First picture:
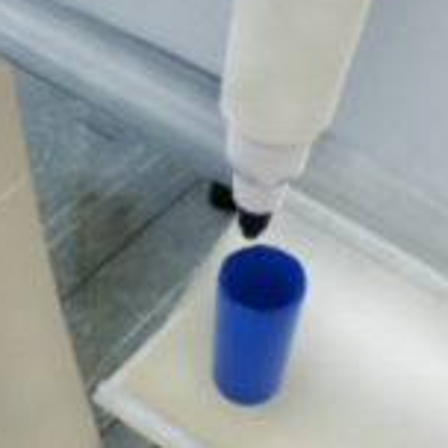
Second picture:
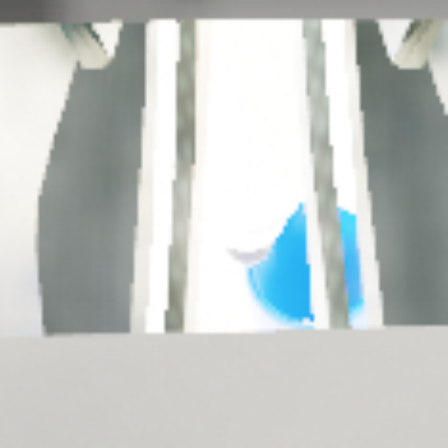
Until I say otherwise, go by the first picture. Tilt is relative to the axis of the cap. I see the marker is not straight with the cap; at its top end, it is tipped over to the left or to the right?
It is tipped to the right.
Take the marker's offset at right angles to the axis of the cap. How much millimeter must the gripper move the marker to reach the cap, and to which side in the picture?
2 mm to the right
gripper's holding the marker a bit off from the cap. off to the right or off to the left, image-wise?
to the left
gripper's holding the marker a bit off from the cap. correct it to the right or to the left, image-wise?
to the right
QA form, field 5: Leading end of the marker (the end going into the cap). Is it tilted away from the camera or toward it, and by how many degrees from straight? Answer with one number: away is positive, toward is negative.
3°
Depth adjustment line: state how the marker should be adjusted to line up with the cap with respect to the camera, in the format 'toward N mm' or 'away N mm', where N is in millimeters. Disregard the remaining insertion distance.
toward 4 mm
